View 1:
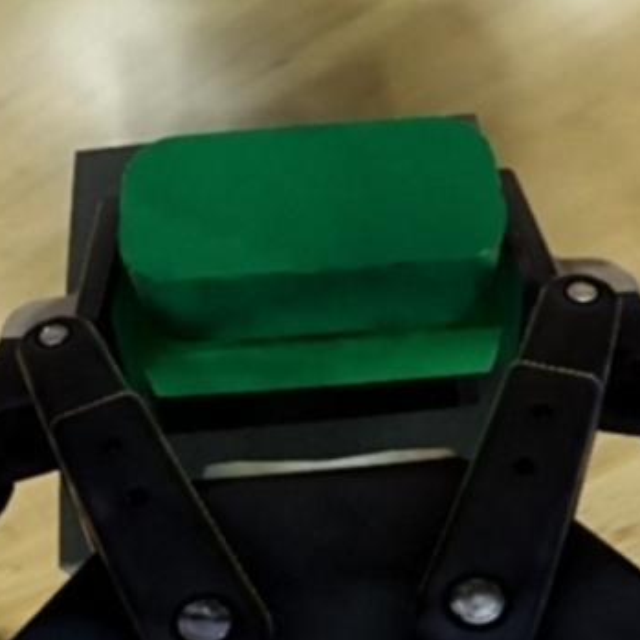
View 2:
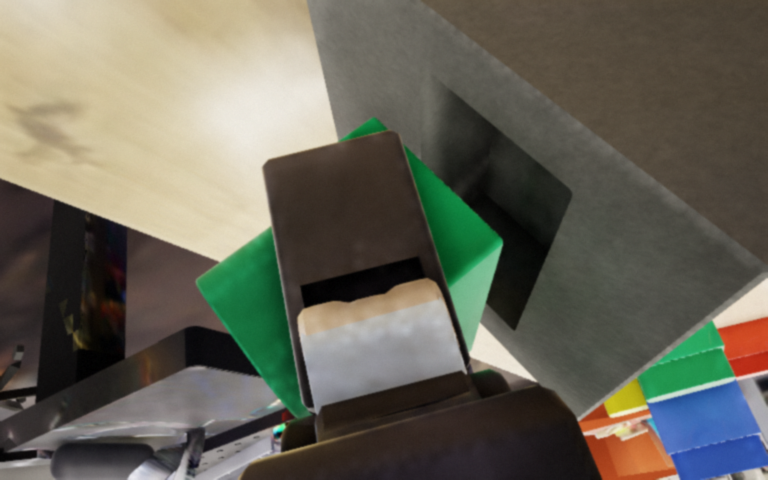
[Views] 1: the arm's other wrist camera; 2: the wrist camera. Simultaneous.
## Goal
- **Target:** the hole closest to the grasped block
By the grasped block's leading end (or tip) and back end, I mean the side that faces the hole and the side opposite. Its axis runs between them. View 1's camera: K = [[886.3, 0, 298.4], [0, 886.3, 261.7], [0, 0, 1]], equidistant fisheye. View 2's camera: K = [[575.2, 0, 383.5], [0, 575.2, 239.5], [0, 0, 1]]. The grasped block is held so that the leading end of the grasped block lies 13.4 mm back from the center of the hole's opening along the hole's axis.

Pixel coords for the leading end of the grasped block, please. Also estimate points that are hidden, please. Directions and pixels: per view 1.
[318, 311]
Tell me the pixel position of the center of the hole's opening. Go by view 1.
[304, 340]
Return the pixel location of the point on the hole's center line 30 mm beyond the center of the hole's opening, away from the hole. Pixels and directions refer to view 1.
[298, 266]
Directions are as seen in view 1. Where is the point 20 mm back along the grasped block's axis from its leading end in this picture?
[314, 257]
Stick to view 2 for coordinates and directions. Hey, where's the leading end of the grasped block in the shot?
[431, 254]
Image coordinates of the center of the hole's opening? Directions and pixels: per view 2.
[475, 222]
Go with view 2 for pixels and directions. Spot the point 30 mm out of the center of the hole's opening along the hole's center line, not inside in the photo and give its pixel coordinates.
[368, 307]
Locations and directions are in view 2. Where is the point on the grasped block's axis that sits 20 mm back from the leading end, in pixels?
[355, 315]
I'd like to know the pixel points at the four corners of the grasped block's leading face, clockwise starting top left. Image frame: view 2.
[372, 113], [505, 240], [471, 350], [391, 262]
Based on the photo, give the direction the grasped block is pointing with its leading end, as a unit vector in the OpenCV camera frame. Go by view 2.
[0.77, -0.59, 0.23]
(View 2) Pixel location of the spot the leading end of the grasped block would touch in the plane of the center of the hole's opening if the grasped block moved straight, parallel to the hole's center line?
[478, 217]
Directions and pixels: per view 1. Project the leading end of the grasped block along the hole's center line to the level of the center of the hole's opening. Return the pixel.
[319, 341]
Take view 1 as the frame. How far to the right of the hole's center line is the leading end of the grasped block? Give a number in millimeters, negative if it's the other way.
3.1
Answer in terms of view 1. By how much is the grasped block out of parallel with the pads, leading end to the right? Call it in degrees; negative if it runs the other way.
-0.1
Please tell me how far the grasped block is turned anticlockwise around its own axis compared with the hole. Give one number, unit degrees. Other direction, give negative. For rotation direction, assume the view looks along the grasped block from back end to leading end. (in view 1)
-1.5
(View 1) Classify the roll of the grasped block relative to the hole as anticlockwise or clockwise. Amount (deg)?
1.5 degrees clockwise
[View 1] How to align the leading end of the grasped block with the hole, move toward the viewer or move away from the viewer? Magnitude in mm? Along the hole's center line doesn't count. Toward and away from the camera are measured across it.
0.5 mm away
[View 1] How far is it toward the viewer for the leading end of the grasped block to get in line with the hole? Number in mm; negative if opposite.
-0.5
